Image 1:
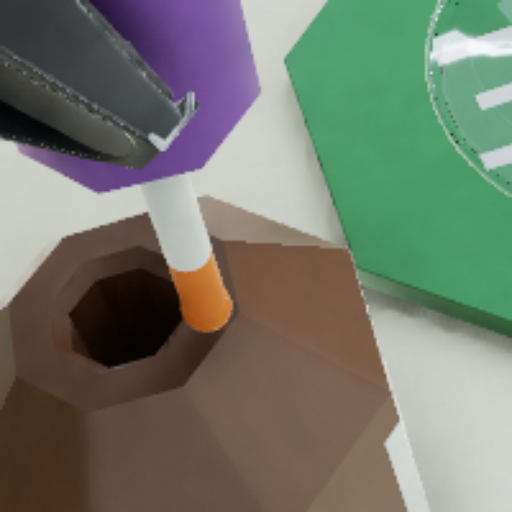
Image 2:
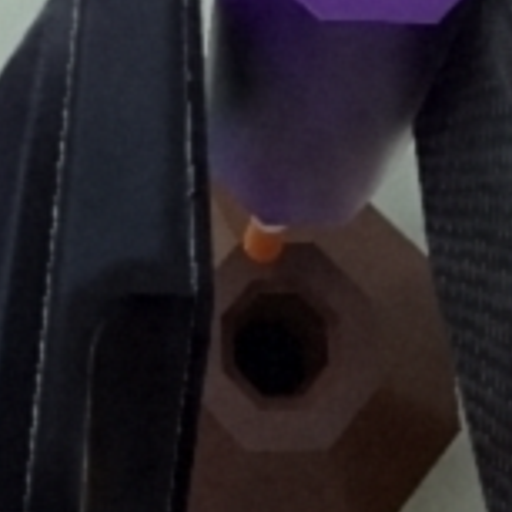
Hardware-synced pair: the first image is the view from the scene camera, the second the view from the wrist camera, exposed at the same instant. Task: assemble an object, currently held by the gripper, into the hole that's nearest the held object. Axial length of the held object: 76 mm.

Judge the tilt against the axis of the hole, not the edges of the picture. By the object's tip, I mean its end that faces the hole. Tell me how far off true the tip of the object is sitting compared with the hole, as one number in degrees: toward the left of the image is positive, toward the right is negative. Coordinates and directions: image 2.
3°
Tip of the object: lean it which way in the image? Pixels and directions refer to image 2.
Right
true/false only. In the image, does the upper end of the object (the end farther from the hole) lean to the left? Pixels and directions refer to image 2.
false
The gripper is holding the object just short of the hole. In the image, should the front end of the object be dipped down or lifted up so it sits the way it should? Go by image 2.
up
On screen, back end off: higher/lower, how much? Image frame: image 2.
Higher, 9°
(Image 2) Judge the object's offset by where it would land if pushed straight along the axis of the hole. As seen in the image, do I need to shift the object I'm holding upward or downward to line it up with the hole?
downward
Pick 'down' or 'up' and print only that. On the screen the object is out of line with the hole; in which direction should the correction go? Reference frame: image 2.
down
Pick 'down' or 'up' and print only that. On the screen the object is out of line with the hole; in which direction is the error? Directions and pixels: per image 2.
up
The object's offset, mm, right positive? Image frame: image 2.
-2 mm
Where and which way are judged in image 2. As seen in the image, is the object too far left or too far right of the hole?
Too far left
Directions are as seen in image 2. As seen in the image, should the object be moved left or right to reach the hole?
Right
